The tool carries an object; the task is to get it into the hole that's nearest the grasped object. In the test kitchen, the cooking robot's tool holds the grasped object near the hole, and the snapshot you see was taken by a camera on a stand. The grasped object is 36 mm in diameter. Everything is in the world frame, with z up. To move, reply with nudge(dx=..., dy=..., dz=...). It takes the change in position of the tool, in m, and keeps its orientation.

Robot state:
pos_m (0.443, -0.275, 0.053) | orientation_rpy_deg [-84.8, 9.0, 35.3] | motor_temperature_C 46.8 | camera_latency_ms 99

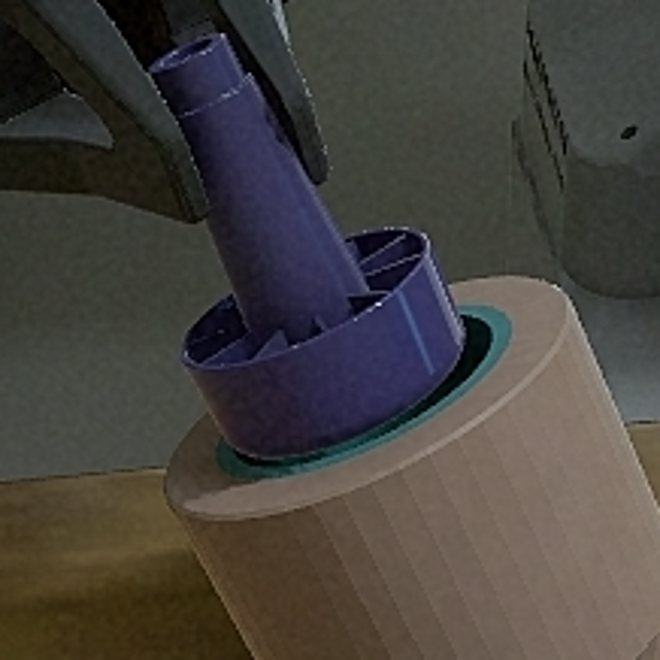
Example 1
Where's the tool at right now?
(0.443, -0.275, 0.053)

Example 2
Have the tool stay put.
nudge(dx=0.000, dy=0.000, dz=0.000)
